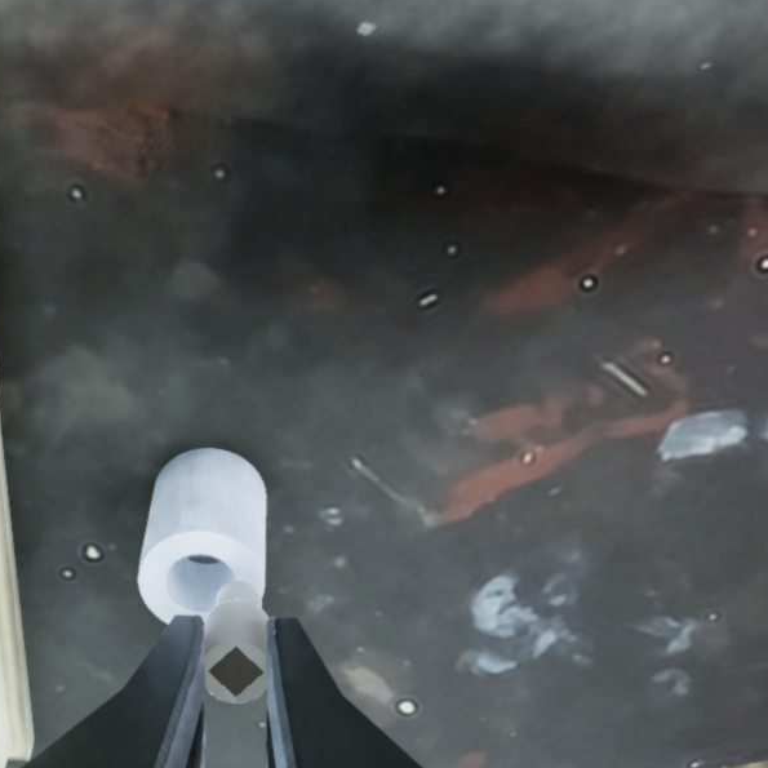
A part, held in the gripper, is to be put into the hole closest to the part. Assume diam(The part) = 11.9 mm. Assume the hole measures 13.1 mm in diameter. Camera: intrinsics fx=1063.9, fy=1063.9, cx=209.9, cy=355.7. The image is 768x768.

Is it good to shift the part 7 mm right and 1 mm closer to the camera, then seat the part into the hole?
No. That move goes the wrong way. Tilt the part's tail end 12 degrees farther from the camera, pivoting on its leading end. Move the part 7 mm left and 1 mm closer to the camera. Then guide it straight in.
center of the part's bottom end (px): (238, 600)
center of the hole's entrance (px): (200, 583)
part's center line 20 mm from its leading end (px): (236, 656)
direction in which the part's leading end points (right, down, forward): [0.05, -0.23, 0.97]
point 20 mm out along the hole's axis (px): (193, 656)
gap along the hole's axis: 3 mm
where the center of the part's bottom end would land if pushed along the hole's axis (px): (239, 589)
